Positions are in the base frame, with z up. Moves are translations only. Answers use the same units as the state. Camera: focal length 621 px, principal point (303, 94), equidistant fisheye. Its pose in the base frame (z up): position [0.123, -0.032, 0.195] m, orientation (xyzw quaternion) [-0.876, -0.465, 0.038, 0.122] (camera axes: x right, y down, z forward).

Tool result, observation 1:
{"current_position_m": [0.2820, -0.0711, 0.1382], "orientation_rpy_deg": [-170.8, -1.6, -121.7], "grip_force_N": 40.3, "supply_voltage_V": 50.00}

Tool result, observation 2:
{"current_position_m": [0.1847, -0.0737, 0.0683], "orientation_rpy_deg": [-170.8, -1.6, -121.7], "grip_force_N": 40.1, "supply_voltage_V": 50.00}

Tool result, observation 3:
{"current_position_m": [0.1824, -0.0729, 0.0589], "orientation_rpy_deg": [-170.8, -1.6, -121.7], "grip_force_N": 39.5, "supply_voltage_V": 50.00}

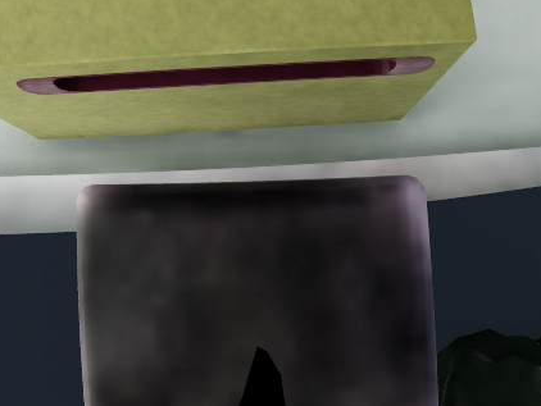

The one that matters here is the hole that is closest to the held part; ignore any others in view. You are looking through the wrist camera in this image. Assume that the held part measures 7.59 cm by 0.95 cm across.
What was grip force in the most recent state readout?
39.5 N
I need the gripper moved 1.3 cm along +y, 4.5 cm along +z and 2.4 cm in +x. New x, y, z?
[0.2064, -0.0599, 0.1039]
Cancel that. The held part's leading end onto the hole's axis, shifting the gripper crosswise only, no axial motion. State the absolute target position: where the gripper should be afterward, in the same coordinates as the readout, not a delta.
[0.1799, -0.0771, 0.0590]
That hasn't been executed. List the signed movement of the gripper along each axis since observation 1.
[-0.0996, -0.0018, -0.0793]
